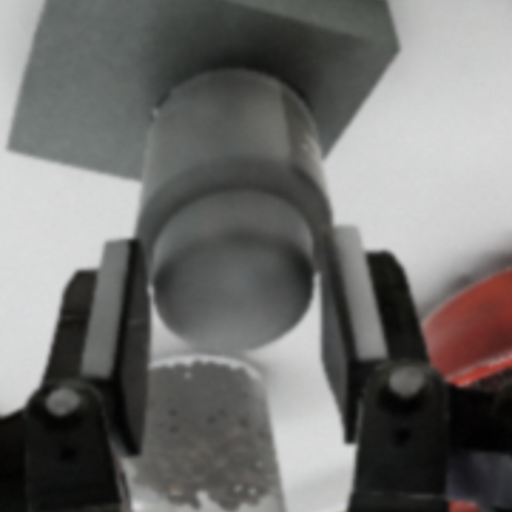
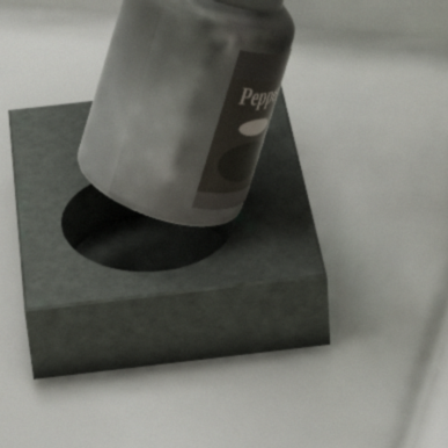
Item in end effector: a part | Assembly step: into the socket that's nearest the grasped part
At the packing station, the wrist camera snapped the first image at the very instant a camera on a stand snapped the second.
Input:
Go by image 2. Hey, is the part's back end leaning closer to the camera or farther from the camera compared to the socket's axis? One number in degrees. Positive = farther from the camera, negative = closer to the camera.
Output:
11

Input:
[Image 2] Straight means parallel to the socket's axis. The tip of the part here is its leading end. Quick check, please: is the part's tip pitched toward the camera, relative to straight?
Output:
Yes

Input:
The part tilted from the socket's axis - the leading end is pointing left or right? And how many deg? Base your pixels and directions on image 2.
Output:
22° left

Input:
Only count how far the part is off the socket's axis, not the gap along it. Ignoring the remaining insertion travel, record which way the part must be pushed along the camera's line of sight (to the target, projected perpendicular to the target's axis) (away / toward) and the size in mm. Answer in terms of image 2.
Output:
Toward, 1.7 mm

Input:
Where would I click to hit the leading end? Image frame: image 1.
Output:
[231, 139]

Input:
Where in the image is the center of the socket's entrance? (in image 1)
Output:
[232, 126]

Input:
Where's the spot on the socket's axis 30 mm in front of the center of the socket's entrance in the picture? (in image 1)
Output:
[236, 213]

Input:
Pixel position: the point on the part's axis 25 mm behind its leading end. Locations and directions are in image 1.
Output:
[232, 182]

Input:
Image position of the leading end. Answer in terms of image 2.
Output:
[157, 188]

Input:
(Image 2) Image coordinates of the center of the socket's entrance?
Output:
[148, 219]

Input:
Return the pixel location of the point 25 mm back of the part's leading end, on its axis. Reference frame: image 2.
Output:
[186, 97]

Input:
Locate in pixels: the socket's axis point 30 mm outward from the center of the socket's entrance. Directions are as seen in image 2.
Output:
[139, 118]

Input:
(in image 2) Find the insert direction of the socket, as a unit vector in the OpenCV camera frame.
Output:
[0.05, 0.80, 0.59]

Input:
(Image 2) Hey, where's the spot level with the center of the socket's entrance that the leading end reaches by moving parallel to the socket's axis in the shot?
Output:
[159, 214]

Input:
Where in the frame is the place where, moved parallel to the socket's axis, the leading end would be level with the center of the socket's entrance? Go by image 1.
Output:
[230, 118]

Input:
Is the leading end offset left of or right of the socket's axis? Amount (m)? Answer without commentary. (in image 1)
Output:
0.0004 m left

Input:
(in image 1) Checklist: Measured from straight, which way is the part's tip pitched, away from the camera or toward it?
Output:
The tip is pitched 24° away from the camera.

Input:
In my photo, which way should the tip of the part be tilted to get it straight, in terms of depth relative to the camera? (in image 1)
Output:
Toward the camera
